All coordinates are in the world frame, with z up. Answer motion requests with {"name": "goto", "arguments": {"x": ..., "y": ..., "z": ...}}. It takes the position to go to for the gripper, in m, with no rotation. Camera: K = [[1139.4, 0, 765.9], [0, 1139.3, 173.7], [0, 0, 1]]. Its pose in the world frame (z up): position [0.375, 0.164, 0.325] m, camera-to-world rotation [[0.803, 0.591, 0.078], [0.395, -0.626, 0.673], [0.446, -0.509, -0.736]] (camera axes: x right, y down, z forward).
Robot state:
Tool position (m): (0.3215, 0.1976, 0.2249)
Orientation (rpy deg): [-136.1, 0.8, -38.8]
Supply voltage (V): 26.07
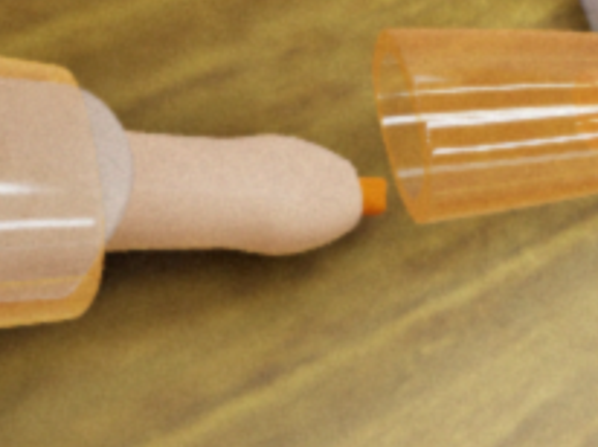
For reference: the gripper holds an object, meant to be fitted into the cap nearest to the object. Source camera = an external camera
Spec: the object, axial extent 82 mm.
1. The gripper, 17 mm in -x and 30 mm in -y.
{"name": "goto", "arguments": {"x": 0.3045, "y": 0.1676, "z": 0.2249}}

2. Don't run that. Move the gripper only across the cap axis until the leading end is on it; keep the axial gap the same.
{"name": "goto", "arguments": {"x": 0.3150, "y": 0.2030, "z": 0.2270}}
